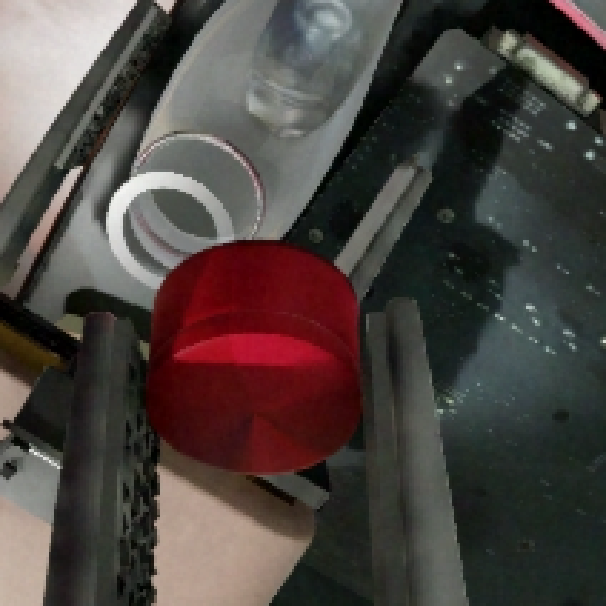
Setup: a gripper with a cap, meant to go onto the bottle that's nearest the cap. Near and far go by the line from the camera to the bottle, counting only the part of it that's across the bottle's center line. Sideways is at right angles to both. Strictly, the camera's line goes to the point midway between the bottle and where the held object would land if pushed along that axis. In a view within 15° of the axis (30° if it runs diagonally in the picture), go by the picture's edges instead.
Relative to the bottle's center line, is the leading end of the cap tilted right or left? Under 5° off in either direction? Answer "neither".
left
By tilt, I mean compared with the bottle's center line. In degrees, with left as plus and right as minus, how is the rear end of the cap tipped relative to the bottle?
-17°
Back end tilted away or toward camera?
away
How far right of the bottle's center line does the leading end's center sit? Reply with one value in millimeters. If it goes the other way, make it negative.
19.6
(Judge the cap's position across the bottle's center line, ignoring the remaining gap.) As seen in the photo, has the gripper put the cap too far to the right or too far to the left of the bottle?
It has put it too far to the right.
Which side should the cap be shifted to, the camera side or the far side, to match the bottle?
The far side, 16.6 mm.
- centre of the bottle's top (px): (169, 234)
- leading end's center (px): (257, 318)
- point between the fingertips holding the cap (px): (255, 358)
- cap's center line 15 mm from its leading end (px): (255, 396)
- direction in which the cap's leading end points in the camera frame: [-0.01, -0.74, 0.67]
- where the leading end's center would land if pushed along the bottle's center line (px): (303, 221)
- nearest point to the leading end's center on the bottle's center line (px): (100, 329)
